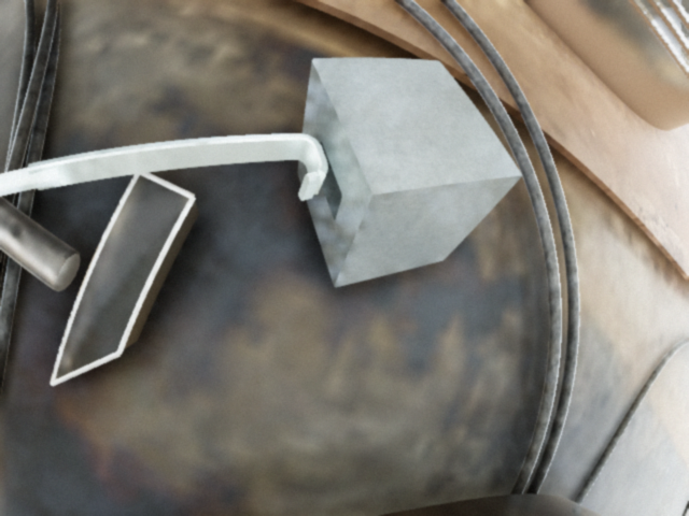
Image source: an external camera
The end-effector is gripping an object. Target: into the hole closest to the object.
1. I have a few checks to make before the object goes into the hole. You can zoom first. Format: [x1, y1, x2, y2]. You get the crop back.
[40, 0, 390, 350]
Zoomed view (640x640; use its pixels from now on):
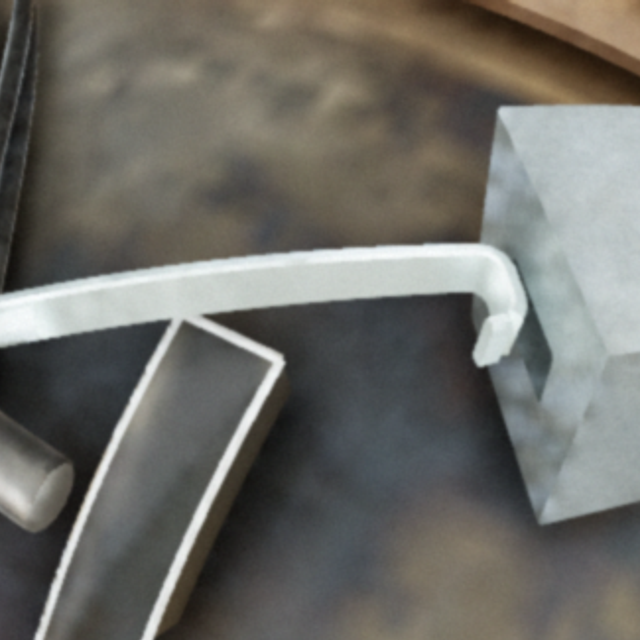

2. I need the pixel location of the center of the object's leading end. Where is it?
[513, 301]

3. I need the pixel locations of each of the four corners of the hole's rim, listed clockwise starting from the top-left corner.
[514, 255], [553, 357], [539, 405], [504, 307]

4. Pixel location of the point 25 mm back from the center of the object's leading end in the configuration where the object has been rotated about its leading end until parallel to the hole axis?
[327, 332]

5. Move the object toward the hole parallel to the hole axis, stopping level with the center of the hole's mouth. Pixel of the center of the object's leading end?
[532, 299]

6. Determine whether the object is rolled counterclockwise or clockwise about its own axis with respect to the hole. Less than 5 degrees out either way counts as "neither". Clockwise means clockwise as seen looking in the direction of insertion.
neither

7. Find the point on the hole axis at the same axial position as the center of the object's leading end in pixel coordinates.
[508, 332]

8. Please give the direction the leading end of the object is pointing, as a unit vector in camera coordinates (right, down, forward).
[0.90, -0.14, 0.41]

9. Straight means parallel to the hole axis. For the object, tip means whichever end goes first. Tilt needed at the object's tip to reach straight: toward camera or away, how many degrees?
Toward, 7°

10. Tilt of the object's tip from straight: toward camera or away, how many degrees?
Away, 7°

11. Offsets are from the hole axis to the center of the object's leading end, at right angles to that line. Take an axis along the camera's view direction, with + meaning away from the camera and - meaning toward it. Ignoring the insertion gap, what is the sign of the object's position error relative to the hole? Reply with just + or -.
-

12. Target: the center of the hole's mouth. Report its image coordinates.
[526, 329]

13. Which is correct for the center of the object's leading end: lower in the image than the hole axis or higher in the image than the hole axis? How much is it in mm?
4 mm higher

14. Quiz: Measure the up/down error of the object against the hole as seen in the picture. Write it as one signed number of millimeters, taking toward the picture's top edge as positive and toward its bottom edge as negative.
+4 mm

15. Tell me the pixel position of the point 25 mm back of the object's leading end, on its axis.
[326, 313]
